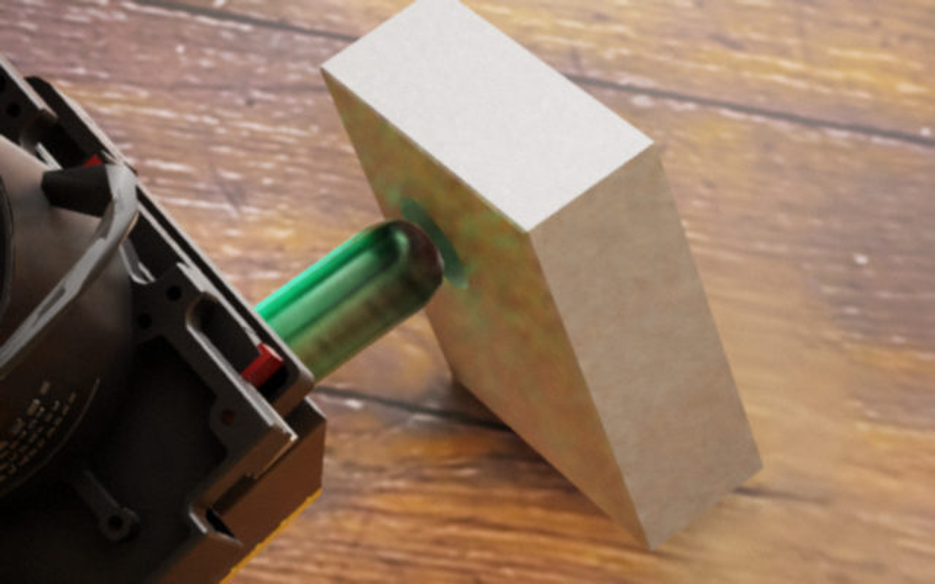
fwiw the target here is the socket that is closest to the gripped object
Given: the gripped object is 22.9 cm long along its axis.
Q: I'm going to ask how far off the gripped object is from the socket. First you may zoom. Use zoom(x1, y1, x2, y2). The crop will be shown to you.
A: zoom(300, 120, 550, 370)
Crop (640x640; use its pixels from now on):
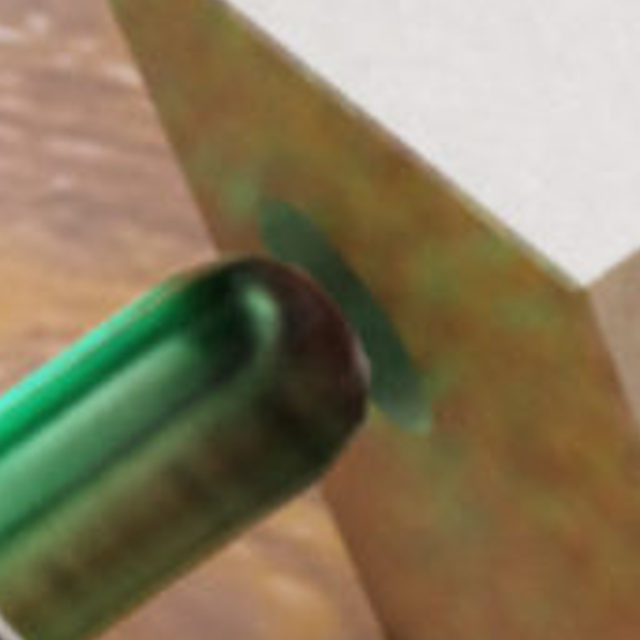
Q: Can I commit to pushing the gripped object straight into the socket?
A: Yes. It's lined up and straight, so slide it straight in.
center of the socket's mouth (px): (343, 315)
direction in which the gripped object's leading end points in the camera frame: [0.78, -0.57, 0.26]
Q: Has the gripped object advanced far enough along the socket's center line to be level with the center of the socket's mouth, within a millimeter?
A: yes
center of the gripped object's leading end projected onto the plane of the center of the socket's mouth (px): (338, 311)
